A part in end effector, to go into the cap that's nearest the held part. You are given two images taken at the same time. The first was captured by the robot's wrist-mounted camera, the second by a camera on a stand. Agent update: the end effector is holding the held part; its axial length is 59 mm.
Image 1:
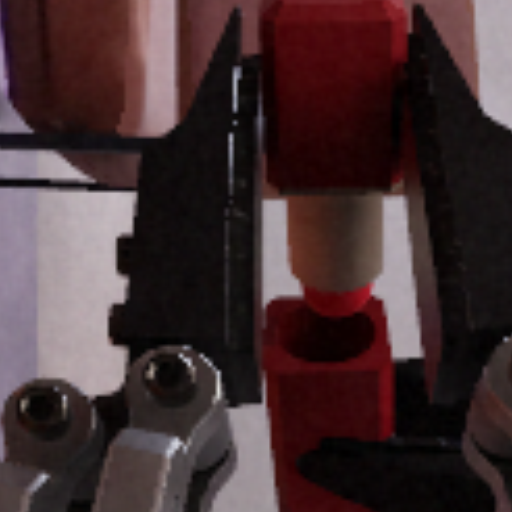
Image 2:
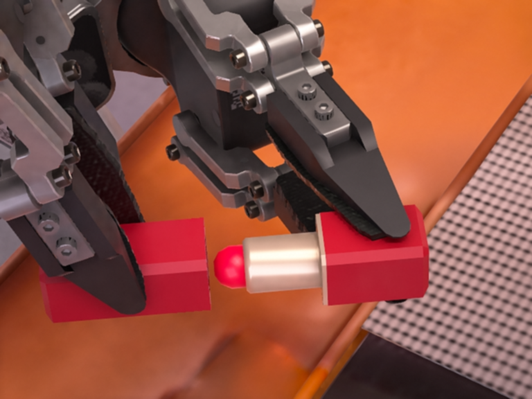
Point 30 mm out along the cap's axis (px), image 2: (313, 254)
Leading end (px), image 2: (214, 268)
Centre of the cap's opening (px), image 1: (326, 332)
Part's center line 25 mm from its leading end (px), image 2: (303, 260)
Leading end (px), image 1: (337, 308)
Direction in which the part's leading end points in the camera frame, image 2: [-1.00, 0.09, -0.02]
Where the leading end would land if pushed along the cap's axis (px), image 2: (207, 269)
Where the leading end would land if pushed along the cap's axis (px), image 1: (337, 316)
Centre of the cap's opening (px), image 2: (207, 263)
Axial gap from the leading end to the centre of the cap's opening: 0.0019 m

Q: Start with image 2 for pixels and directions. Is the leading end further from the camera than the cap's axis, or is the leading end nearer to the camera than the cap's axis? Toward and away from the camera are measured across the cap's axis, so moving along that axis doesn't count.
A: Nearer

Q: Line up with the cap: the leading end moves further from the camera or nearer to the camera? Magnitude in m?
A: 0.0045 m further
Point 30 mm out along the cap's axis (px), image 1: (320, 182)

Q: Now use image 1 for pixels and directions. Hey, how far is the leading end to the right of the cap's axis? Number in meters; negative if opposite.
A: 0.0021
